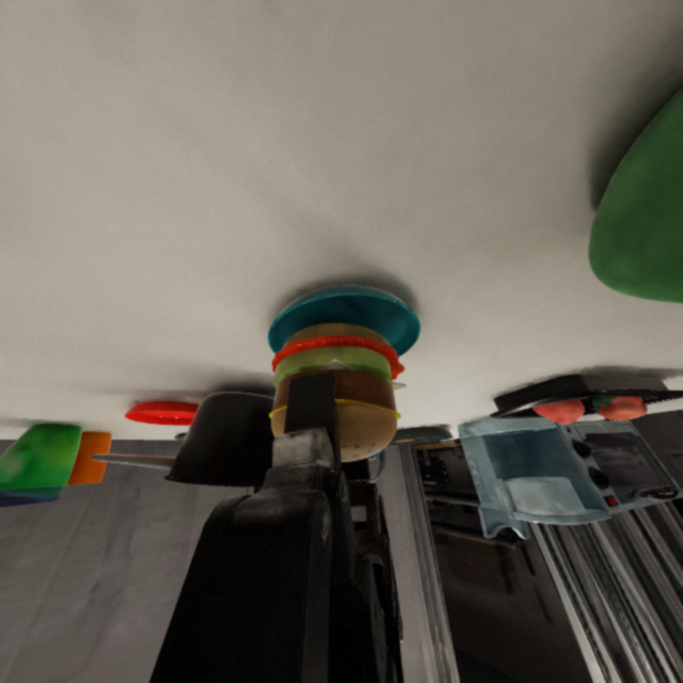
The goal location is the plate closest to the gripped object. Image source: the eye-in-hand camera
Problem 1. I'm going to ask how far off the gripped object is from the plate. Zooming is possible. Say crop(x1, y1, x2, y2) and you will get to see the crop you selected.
crop(160, 200, 460, 500)
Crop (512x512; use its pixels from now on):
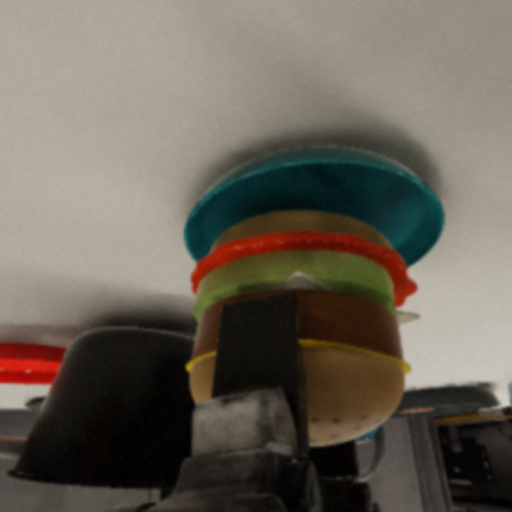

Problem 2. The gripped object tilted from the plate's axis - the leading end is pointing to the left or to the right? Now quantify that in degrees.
Right, 5°

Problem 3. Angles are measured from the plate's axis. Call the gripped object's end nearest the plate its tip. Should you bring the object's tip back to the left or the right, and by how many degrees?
The left, 5°

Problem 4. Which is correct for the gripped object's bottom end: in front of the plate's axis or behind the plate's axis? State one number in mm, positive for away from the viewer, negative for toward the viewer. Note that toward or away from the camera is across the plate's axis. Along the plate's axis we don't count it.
1.0

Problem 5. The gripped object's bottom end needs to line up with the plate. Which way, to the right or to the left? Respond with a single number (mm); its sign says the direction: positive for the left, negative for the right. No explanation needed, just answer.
-4.6

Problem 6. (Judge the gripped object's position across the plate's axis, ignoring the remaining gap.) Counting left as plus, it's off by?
4.6 mm

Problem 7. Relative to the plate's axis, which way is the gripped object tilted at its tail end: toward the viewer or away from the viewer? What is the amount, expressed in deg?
Toward, 2°

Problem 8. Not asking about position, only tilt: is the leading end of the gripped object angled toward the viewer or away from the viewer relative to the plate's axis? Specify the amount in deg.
Away, 2°

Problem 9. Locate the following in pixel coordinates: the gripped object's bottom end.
[305, 261]

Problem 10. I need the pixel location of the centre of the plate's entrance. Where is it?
[315, 247]

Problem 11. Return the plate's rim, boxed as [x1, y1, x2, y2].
[188, 163, 440, 293]

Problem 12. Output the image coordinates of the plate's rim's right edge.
[436, 238]

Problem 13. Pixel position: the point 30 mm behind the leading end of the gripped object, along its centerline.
[302, 336]

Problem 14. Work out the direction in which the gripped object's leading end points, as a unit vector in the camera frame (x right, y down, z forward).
[0.02, -0.84, 0.54]

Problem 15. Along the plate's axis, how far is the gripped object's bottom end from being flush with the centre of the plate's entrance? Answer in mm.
5.4 mm

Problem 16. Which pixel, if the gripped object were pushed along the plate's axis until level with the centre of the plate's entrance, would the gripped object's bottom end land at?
[304, 249]
